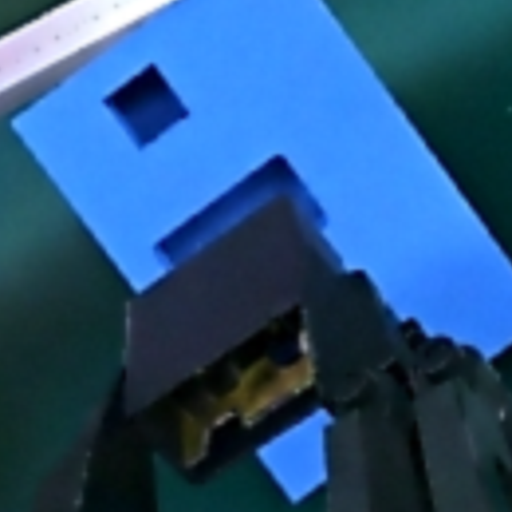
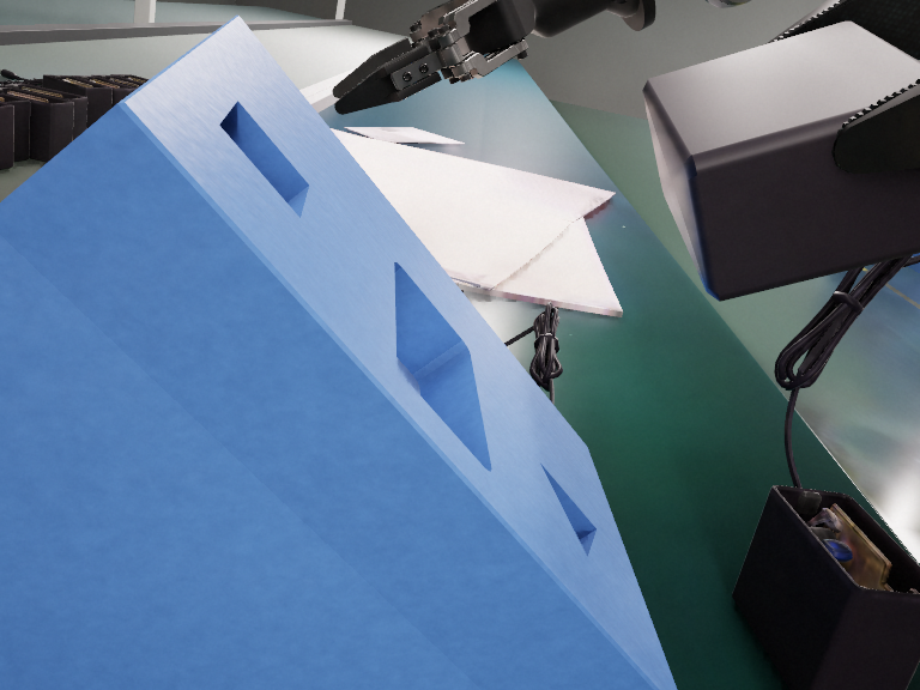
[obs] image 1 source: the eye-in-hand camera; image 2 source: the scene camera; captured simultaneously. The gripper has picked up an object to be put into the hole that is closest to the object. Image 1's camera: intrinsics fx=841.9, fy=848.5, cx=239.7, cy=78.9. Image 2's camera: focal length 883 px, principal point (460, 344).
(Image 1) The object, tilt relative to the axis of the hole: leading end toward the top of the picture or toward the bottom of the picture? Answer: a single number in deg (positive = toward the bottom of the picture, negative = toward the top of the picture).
-20

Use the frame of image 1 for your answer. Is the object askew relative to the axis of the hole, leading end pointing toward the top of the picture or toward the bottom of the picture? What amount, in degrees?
up, 20°

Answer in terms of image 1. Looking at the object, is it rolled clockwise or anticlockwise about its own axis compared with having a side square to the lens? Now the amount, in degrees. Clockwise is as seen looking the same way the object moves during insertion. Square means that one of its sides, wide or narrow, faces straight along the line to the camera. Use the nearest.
anticlockwise, 28°

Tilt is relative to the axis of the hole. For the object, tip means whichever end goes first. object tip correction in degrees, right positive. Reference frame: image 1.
5

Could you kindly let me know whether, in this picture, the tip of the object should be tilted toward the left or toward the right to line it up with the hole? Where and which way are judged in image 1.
The tip should be tilted toward the right.

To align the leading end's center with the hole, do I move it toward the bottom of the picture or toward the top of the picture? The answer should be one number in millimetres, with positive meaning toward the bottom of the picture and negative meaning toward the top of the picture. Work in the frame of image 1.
1.4

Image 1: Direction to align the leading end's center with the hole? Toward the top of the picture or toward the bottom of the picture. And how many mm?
down, 1.4 mm
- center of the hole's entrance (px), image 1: (240, 235)
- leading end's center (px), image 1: (234, 279)
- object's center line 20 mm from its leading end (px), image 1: (242, 331)
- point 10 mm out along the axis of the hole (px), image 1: (241, 242)
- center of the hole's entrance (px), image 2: (439, 356)
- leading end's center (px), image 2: (672, 182)
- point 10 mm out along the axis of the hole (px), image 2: (480, 328)
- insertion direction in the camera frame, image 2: [-0.81, 0.55, 0.21]
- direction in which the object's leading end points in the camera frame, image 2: [-0.95, 0.24, 0.18]
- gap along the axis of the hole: 54.8 mm
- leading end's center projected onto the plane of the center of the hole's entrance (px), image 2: (430, 350)
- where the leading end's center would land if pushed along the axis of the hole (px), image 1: (232, 230)

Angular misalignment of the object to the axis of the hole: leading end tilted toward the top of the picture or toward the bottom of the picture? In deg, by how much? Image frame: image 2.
up, 20°
